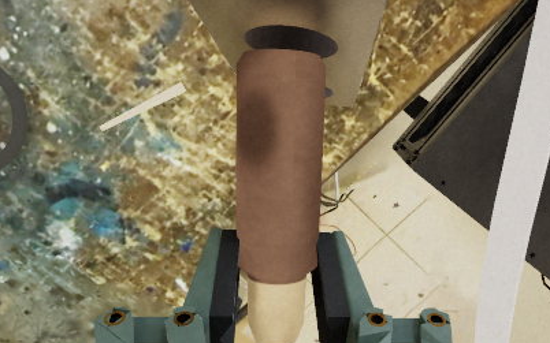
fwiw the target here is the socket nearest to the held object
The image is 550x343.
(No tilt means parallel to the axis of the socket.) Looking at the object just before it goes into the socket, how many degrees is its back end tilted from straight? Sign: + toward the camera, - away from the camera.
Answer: -9°

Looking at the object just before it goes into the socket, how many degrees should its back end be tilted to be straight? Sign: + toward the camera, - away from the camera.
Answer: +9°

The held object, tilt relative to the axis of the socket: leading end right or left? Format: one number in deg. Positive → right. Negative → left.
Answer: -4

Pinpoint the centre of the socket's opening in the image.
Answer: (291, 44)

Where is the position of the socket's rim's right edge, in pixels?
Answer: (338, 50)

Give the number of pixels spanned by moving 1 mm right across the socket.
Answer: 2.6

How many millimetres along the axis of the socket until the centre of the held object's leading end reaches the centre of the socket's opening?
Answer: 5 mm

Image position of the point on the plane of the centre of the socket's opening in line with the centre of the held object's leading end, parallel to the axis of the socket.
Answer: (283, 43)
